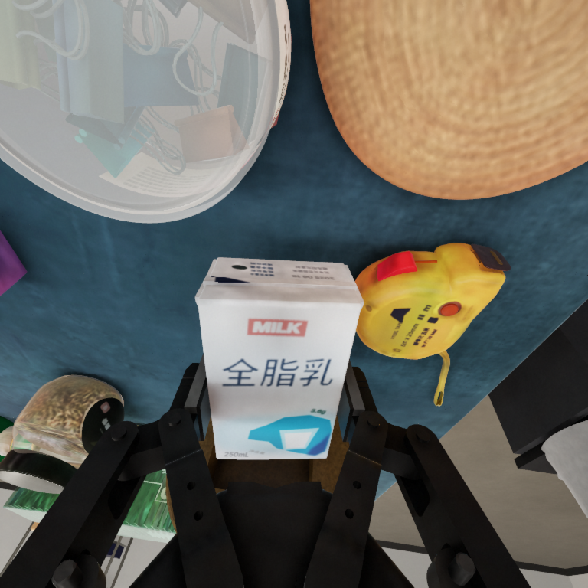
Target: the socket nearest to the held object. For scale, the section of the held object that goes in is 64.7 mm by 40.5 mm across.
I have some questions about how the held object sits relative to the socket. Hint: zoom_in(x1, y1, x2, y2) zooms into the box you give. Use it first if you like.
zoom_in(140, 240, 460, 560)
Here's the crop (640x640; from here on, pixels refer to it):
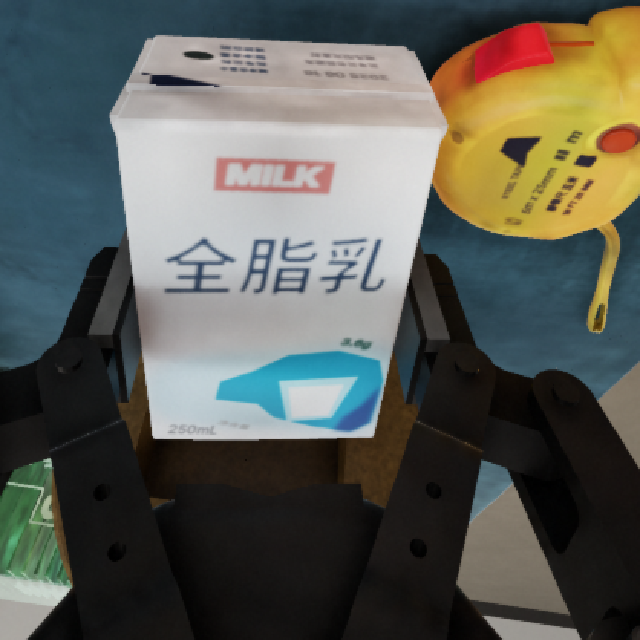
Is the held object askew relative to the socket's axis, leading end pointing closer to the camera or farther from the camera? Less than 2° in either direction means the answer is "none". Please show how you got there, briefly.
Leading end at [266, 377]
50 mm back along its center line: [272, 262]
If it were straight, that would be at [268, 292]
The difference has a component of 31.2 px farther from the camera
At about 3.35 px/mm, that's 31.2 / 3.35 = 9.3 mm
Its back end leans asin(9.3 / 50) = 11° that way, so its leading end points closer to the camera
Final answer: Closer
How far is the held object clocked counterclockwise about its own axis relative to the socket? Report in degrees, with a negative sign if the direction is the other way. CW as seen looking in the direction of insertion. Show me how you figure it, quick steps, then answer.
Across its leading end, its midline runs from [163, 376] to [366, 377]
Matched to the socket, that would run from [166, 364] to [366, 389]
So it's rolled about 7° counterclockwise
Final answer: 7
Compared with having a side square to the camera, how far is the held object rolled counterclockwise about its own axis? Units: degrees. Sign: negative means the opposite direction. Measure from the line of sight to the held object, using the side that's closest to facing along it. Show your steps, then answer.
Across its leading end, its midline runs from [163, 376] to [366, 377]
Square to the camera, that would run from [164, 373] to [366, 380]
So it's rolled about 2° counterclockwise
Final answer: 2
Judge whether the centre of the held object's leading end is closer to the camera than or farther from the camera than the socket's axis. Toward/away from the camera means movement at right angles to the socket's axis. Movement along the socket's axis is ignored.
Farther
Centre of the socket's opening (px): [244, 430]
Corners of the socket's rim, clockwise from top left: [163, 352], [349, 377], [342, 524], [122, 493]
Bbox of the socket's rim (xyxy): [122, 352, 349, 524]
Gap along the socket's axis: 31.5 mm
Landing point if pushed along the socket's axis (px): [265, 416]
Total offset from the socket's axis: 8.2 mm
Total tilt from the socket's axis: 11°
